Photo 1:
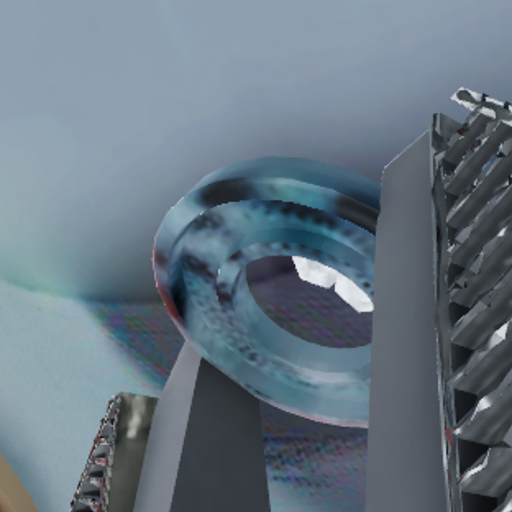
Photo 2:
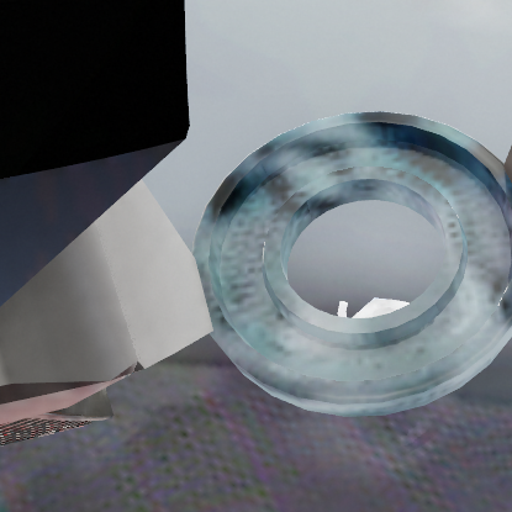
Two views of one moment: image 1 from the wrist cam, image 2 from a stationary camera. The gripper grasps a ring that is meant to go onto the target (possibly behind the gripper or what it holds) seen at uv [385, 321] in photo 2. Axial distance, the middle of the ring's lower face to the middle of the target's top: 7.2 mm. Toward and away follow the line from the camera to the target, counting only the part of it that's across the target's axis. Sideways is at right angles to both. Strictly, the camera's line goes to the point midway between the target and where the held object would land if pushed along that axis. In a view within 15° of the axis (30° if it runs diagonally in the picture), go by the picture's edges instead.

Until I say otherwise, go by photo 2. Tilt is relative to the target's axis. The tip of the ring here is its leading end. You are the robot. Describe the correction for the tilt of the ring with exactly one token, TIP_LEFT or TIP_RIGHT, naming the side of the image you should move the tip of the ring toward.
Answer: TIP_LEFT

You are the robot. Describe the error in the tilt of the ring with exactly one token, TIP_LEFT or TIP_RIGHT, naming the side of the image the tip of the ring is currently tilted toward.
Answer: TIP_RIGHT

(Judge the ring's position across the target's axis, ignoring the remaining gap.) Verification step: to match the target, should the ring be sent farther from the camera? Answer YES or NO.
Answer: NO

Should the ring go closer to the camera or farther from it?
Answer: Closer

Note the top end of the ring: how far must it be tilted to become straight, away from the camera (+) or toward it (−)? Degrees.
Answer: 10°
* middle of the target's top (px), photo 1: [362, 288]
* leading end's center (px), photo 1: [317, 293]
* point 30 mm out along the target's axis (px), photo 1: [287, 415]
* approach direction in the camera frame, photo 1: [0.36, -0.49, 0.80]
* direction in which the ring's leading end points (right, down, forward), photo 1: [0.34, -0.66, 0.67]
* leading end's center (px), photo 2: [366, 265]
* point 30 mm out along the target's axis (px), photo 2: [389, 161]
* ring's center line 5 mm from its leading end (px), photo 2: [362, 245]
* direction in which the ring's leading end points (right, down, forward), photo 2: [0.06, 0.45, 0.89]
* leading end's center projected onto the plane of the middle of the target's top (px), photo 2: [366, 298]
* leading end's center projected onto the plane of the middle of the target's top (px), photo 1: [333, 270]

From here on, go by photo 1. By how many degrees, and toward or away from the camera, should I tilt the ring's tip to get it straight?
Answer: 11 degrees, away from the camera.

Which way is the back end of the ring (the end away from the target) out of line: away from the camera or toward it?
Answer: Away from the camera
